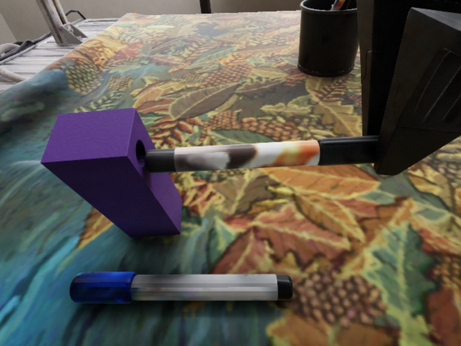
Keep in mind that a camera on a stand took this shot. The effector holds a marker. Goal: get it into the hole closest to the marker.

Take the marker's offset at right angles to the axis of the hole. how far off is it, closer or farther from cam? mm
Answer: farther, 4.0 mm
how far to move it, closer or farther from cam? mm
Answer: closer, 4.0 mm
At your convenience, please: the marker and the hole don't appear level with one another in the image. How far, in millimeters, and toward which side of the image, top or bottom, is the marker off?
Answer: Toward the bottom, 4.3 mm
